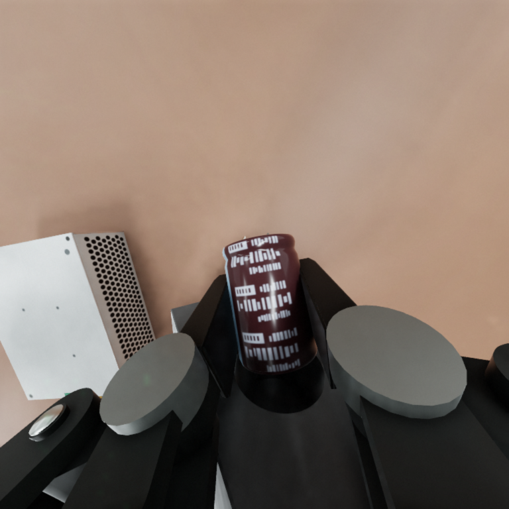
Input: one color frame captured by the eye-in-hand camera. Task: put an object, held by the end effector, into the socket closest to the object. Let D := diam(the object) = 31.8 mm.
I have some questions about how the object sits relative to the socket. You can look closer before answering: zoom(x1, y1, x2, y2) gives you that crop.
zoom(140, 190, 400, 450)
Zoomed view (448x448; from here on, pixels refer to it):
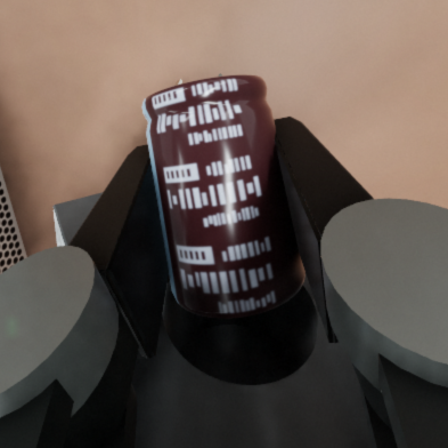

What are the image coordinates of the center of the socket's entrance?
(237, 300)

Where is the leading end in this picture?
(237, 278)

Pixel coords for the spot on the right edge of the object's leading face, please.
(305, 270)

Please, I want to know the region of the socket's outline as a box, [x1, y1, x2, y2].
[162, 250, 318, 385]

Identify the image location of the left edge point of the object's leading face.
(174, 285)

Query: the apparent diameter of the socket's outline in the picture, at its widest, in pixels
160

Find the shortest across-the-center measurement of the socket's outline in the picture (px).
130

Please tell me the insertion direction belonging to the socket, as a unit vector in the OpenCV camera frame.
[0.01, 0.98, 0.17]

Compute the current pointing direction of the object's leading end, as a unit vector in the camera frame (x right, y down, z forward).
[0.18, 0.98, -0.11]

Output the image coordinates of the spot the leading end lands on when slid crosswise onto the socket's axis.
(237, 279)

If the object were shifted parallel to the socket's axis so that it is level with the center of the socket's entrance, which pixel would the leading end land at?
(237, 299)

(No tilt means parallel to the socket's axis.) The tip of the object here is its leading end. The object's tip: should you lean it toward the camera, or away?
away
